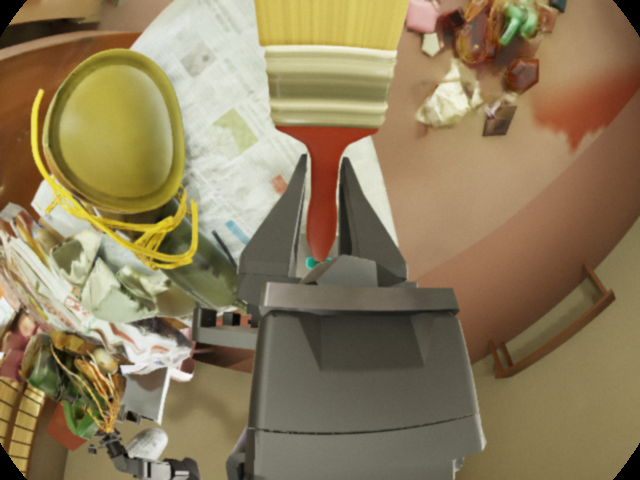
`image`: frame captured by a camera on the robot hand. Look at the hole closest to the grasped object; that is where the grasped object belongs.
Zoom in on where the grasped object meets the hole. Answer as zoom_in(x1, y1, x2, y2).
zoom_in(280, 190, 380, 290)
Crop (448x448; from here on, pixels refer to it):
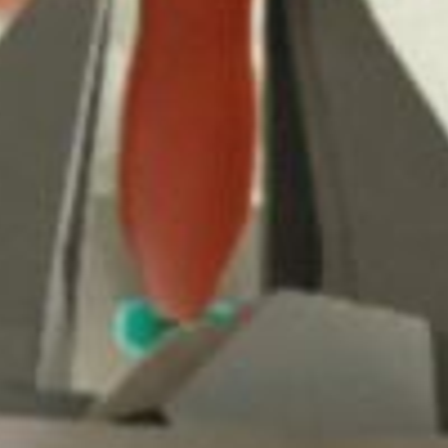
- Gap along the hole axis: 10.9 mm
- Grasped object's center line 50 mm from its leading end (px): (185, 168)
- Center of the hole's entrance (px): (178, 328)
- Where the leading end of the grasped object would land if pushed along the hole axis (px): (171, 336)
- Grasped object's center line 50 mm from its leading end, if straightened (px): (211, 178)
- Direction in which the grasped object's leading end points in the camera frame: [-0.03, 0.55, 0.84]
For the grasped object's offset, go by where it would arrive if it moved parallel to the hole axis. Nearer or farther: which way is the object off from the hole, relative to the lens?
Nearer
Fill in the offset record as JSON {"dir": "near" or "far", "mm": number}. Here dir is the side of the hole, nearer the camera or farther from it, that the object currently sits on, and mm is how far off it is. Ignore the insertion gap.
{"dir": "near", "mm": 2.2}
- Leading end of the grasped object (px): (177, 313)
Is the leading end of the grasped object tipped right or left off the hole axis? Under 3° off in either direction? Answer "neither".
Right
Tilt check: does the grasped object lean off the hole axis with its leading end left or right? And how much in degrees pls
Right, 5°
